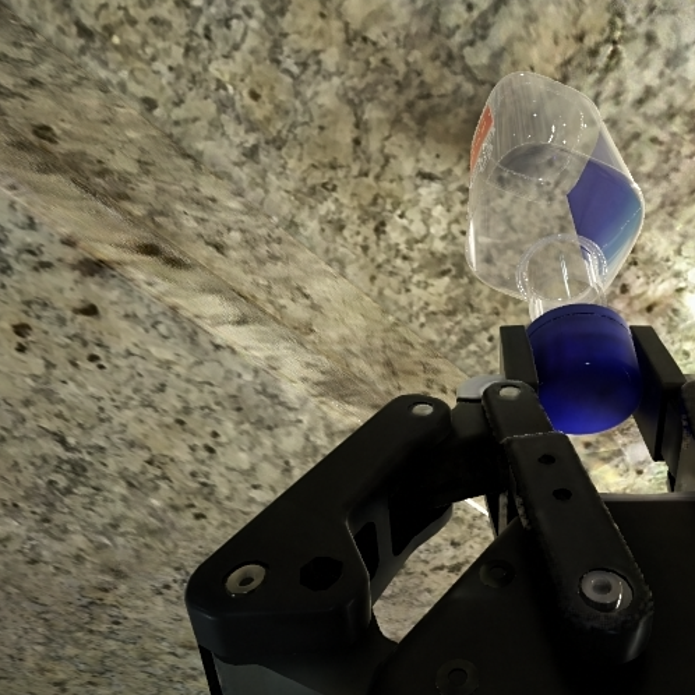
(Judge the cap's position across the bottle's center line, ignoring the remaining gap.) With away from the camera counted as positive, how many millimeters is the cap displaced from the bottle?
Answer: -5.5 mm

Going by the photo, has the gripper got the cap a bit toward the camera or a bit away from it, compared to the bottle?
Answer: A bit toward the camera, 5.5 mm.

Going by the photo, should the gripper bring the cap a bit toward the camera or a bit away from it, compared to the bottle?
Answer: A bit away from the camera, 5.5 mm.

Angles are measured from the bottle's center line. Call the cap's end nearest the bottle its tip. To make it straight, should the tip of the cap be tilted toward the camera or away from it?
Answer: The tip should be tilted 8° away from the camera.
